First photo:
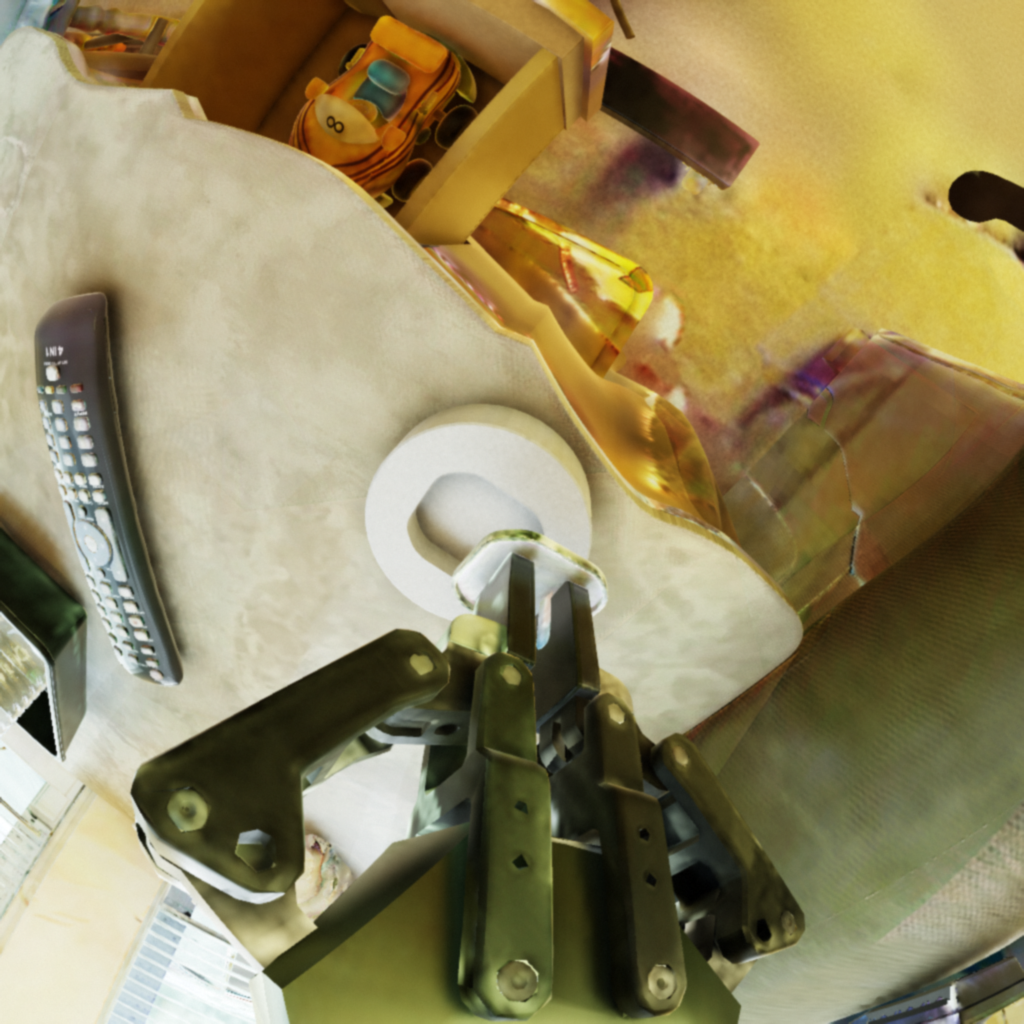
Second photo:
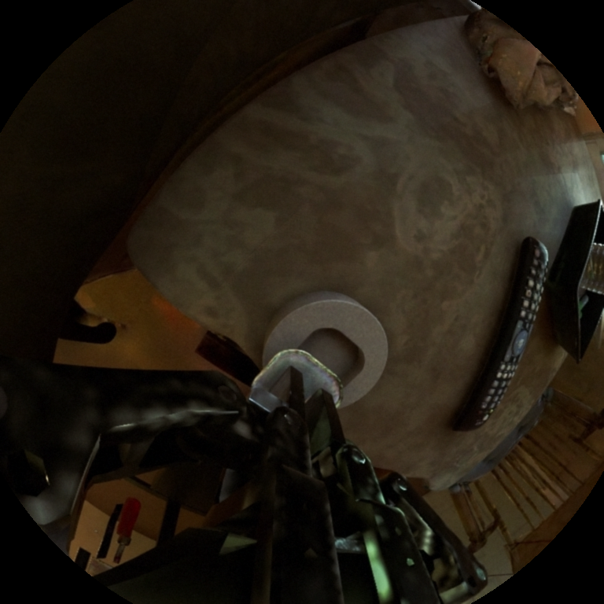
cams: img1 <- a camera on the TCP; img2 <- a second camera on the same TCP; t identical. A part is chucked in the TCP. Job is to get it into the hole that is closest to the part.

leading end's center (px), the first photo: (530, 584)
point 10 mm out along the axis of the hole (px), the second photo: (331, 372)
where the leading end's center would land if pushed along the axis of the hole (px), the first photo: (537, 535)
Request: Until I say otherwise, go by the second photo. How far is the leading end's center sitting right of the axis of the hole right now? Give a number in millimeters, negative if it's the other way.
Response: -20
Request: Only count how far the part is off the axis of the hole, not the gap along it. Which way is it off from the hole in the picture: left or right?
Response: Left
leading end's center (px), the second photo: (297, 391)
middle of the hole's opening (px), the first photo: (474, 535)
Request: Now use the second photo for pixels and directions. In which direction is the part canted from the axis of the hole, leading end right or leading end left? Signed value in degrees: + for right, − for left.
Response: -4
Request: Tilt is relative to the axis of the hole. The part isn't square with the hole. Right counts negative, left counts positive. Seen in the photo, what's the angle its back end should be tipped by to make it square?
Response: 4°
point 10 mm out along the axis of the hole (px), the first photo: (469, 550)
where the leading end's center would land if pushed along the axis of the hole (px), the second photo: (293, 362)
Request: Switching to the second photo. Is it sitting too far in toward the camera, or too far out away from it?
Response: Too far in toward the camera
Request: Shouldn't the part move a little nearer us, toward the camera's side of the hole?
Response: No
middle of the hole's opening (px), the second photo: (328, 363)
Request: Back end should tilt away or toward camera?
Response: away
